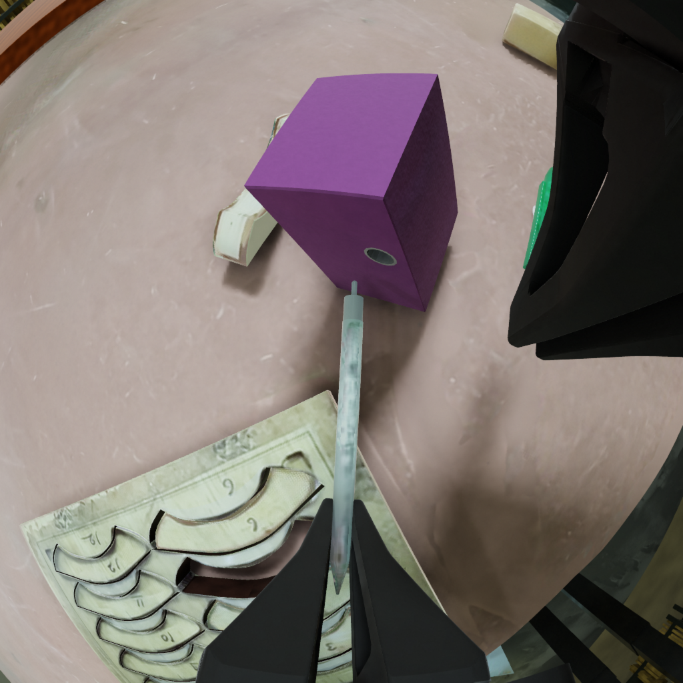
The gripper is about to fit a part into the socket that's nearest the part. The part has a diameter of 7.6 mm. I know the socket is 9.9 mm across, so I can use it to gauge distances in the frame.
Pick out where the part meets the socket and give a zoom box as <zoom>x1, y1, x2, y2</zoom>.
<zoom>270, 220, 410, 360</zoom>
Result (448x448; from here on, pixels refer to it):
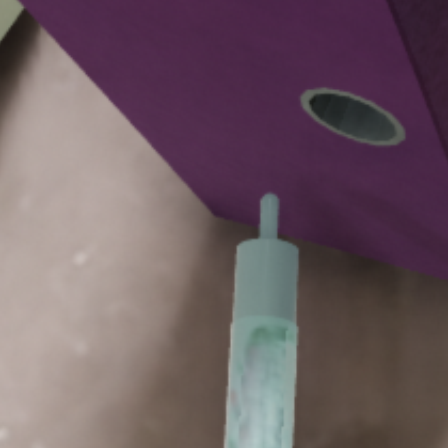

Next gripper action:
Tilt the part's back end 18° left and 8° to the far side, pivoting on its leading end. Move the part 5 mm right and 17 mm to the near side. Then push it straight in.
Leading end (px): [270, 194]
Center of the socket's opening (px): [352, 117]
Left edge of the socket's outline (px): [308, 100]
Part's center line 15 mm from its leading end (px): [264, 313]
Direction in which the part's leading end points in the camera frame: [0.05, -0.97, 0.23]
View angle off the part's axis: 66°
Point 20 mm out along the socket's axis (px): [284, 287]
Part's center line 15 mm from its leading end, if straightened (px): [223, 307]
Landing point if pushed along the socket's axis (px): [288, 150]
